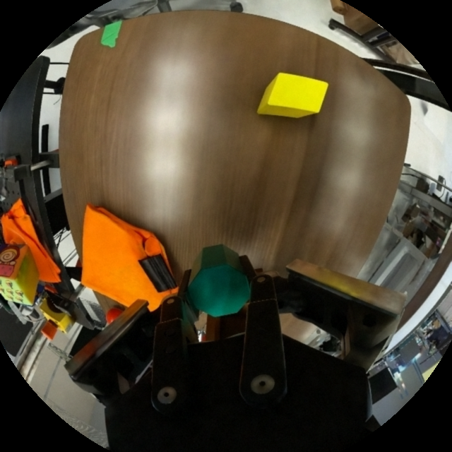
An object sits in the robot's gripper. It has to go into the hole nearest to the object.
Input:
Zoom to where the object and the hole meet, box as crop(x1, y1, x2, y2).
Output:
crop(170, 210, 330, 370)
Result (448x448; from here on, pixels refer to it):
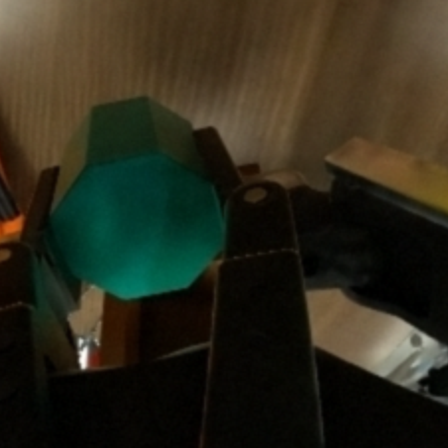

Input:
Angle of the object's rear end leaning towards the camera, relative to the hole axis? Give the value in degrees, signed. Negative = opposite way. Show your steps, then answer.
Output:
If it were straight, the object would be seen about 40° from end-on
It's seen about 54° from end-on
Its rear end leans 54 - 40 = 14° farther from the camera, so its leading end points closer to the camera
=> -14

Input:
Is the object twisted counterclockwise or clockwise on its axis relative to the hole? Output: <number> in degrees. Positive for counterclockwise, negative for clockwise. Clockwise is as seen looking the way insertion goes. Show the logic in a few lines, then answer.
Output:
Across its leading end, its midline runs from [116, 254] to [183, 241]
Matched to the hole, that would run from [117, 252] to [183, 244]
So it's rolled about 8° counterclockwise
=> +8

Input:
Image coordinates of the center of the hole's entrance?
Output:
[188, 315]

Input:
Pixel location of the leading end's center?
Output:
[150, 248]

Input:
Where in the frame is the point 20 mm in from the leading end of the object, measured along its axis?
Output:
[135, 186]

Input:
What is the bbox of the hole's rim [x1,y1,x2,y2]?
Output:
[123, 256, 260, 378]

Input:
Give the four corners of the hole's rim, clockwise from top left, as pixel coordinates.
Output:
[128, 270], [243, 256], [260, 365], [123, 378]

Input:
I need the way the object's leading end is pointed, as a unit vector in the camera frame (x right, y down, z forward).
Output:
[0.19, 0.96, 0.22]

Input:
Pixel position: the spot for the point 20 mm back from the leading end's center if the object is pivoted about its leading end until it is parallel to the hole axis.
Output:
[135, 198]

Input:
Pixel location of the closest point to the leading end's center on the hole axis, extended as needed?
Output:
[170, 243]

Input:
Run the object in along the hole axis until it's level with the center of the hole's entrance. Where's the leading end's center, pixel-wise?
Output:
[171, 319]
